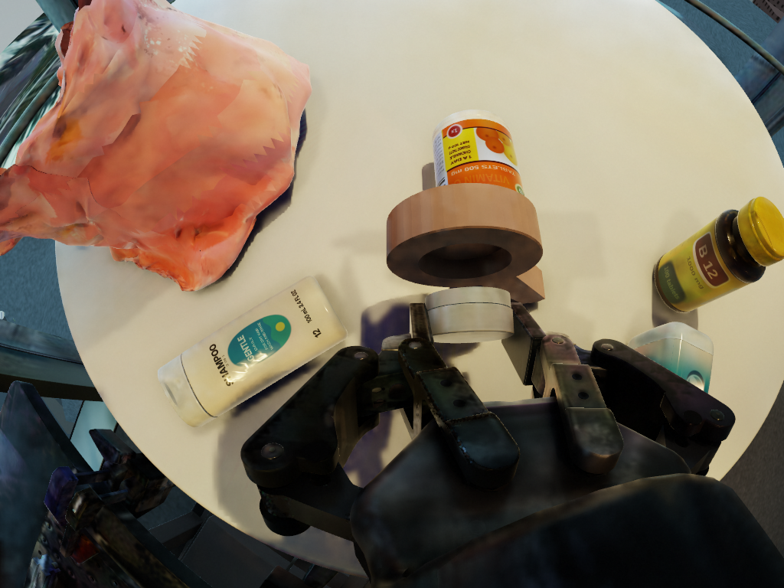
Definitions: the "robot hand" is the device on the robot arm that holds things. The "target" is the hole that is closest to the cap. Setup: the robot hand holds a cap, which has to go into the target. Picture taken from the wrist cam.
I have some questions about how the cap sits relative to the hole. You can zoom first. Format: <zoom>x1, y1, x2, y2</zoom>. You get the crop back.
<zoom>370, 220, 530, 380</zoom>
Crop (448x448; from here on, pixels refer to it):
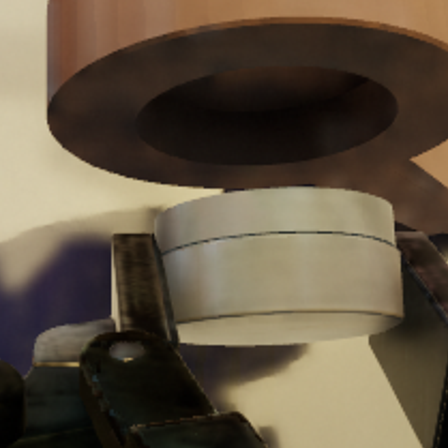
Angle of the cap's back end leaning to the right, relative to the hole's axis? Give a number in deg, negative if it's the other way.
-1
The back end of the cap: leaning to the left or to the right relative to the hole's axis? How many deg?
Left, 1°
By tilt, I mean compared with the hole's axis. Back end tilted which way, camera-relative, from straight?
Away from the camera.
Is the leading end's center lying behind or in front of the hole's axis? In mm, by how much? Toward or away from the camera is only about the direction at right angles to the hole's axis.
Behind, 0.1 mm
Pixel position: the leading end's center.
[273, 218]
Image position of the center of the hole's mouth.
[267, 121]
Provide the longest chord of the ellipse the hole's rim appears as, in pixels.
262 px
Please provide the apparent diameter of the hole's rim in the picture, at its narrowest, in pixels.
98 px
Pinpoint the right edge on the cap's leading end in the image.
[392, 212]
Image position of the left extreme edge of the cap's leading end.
[155, 225]
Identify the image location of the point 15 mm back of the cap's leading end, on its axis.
[278, 313]
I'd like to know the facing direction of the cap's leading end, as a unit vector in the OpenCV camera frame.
[-0.01, -0.97, 0.24]
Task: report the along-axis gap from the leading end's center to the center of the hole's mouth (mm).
16.4 mm
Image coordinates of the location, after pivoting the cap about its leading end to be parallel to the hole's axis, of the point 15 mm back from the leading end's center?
[279, 312]
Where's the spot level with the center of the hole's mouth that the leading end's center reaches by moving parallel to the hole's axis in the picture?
[266, 121]
